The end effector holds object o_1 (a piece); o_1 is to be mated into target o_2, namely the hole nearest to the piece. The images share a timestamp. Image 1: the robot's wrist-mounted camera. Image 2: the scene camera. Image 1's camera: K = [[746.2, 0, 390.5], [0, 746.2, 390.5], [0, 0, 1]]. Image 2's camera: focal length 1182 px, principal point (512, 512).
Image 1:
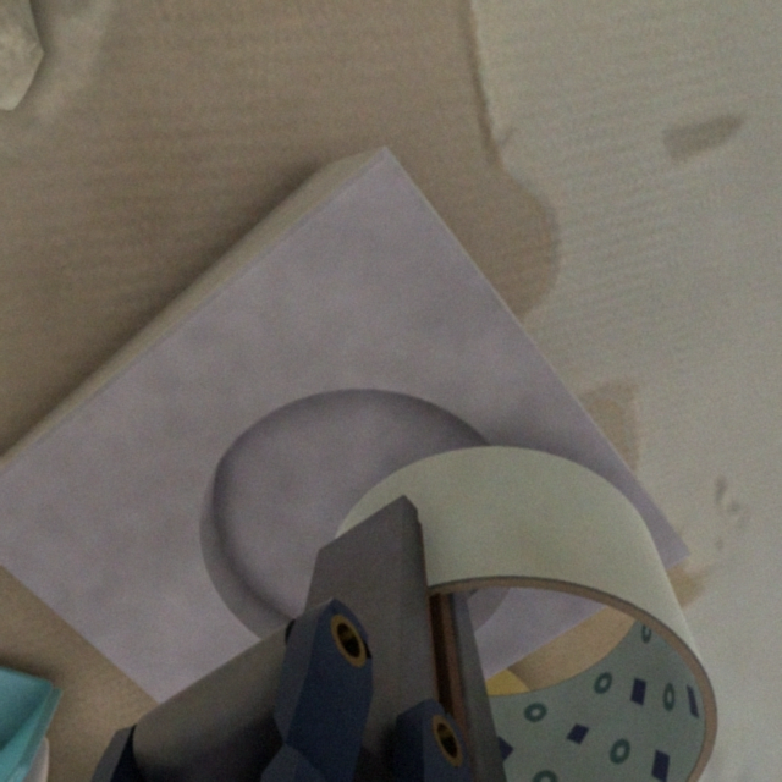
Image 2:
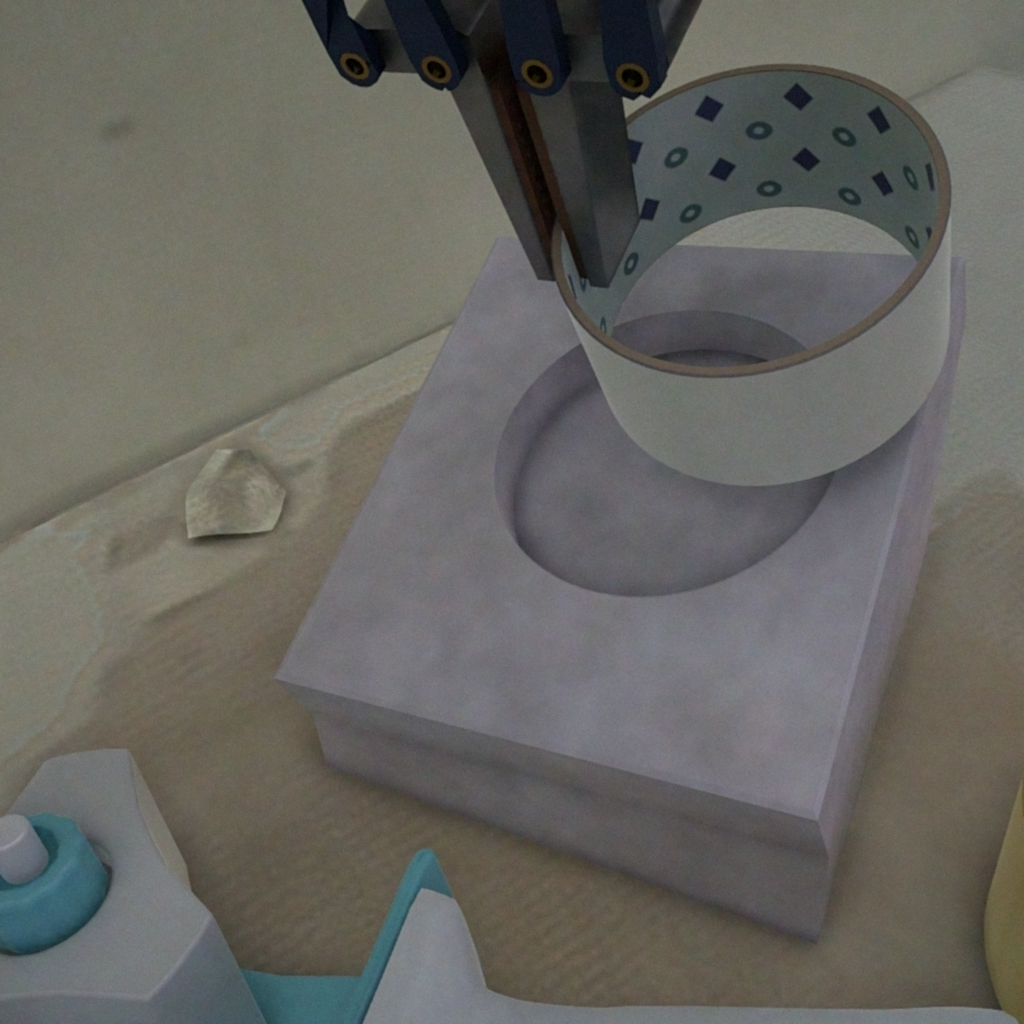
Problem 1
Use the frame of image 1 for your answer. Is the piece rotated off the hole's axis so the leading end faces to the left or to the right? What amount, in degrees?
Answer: right, 3°
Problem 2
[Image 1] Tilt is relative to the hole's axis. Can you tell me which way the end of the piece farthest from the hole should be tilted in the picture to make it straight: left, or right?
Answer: Right
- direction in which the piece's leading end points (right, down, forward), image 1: [0.06, -0.44, 0.89]
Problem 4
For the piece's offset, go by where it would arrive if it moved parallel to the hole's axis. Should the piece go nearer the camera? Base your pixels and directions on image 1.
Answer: Yes
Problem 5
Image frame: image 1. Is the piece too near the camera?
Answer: No
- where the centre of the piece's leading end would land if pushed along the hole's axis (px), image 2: (776, 377)
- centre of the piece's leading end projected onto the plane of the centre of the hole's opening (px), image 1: (482, 550)
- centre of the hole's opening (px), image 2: (660, 442)
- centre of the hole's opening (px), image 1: (361, 540)
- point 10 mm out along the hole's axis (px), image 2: (652, 417)
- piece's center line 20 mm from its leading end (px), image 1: (494, 645)
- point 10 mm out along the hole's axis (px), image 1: (360, 561)
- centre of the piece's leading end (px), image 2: (767, 334)
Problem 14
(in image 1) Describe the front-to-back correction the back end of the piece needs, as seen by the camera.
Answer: Leaning toward the camera
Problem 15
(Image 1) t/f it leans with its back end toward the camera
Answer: false
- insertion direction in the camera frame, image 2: [0.31, 0.55, 0.78]
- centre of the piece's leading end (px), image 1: (489, 585)
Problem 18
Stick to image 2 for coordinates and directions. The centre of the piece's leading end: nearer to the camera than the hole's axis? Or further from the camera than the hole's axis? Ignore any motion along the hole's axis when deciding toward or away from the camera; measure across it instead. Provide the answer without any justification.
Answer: further
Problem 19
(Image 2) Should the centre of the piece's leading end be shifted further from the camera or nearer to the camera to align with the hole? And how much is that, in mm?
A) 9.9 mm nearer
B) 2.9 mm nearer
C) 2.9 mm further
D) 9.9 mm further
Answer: A
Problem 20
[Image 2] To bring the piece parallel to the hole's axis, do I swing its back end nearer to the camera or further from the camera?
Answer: further
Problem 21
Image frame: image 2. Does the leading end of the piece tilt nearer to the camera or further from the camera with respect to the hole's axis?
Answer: further
